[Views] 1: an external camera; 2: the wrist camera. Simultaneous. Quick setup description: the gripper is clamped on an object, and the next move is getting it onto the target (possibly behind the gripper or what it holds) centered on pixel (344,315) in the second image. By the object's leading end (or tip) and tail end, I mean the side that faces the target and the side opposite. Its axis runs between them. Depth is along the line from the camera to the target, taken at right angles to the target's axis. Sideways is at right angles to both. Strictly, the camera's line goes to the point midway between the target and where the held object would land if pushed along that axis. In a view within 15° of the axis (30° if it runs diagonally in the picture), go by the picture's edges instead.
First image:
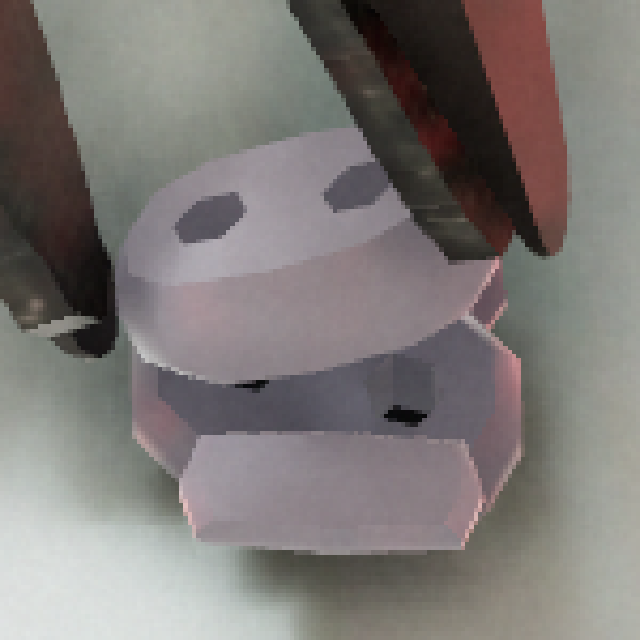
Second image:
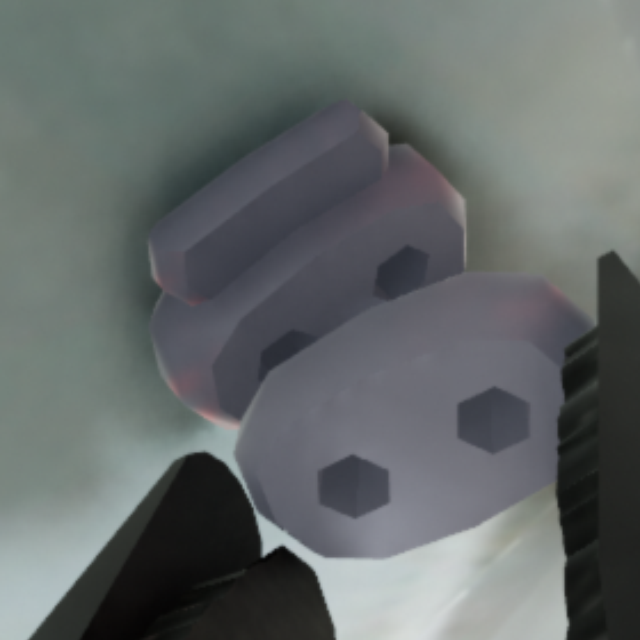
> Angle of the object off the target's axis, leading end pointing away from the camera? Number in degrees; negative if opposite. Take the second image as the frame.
+28

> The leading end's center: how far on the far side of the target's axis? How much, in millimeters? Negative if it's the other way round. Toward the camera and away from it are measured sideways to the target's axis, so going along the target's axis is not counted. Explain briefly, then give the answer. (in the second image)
The second image: leading end at (424, 382), target at (344, 315)
The first image: leading end at (336, 301), target at (325, 371)
Let g be the gap along the axis, d the offset away from the second image's camera, and s the offset to the right in the second image
s ≈ 0.7 mm
In the second image it looks 6.2 mm out along the axis: 0.76 g + 0.65 d = 6.2
In the first image it looks 3.7 mm out along the axis: 0.42 g - 0.91 d - 0.08 s = 3.7
Solving: g = 8.4 mm, d = -0.3 mm
Answer: -0.3

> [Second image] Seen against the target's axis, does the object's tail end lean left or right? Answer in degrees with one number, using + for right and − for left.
-24

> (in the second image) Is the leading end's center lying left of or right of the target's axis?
Right
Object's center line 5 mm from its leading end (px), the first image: (300, 232)
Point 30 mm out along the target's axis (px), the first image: (316, 134)
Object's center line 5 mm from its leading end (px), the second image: (423, 431)
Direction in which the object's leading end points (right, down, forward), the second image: [-0.06, -0.50, 0.87]
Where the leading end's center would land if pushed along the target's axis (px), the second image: (350, 305)
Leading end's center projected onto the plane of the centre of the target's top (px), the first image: (338, 366)

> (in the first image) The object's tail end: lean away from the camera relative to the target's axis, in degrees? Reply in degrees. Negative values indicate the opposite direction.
+30

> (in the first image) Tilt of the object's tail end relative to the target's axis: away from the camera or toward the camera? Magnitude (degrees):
Away, 30 degrees
